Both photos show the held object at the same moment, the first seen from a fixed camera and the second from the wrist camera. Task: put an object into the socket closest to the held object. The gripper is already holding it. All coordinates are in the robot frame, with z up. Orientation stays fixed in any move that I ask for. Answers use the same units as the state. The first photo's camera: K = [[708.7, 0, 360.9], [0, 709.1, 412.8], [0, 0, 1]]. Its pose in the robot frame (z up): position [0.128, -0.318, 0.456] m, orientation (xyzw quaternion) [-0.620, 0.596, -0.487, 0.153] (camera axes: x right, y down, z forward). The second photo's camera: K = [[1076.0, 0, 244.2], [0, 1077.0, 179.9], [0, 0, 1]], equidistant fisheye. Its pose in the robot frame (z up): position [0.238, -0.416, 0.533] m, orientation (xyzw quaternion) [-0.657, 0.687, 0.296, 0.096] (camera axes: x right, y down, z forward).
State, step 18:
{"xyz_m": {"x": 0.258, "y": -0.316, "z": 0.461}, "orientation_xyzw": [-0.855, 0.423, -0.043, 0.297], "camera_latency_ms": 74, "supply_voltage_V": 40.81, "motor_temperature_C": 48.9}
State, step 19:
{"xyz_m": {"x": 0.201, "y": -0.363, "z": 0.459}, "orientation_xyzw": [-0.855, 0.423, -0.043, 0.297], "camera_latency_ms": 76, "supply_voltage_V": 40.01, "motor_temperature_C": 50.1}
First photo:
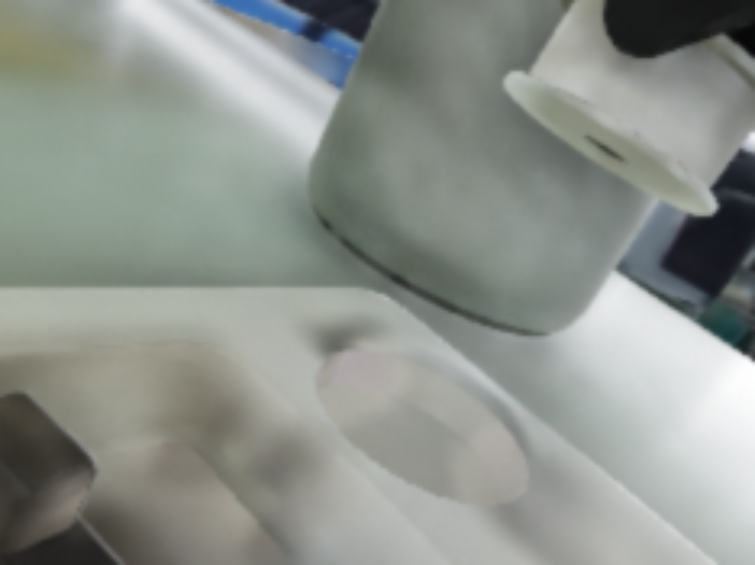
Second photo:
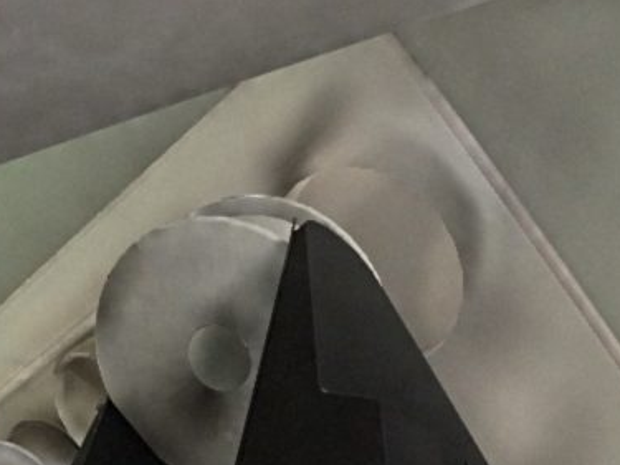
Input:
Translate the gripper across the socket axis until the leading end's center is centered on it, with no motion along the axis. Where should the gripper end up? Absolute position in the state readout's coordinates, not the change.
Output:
{"x": 0.193, "y": -0.357, "z": 0.459}
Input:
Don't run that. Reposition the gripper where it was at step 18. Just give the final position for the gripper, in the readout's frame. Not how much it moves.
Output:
{"x": 0.258, "y": -0.316, "z": 0.461}
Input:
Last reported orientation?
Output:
[-0.855, 0.423, -0.043, 0.297]
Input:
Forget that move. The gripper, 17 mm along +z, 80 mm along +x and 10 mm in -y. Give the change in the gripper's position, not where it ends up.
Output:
{"x": 0.080, "y": -0.010, "z": 0.017}
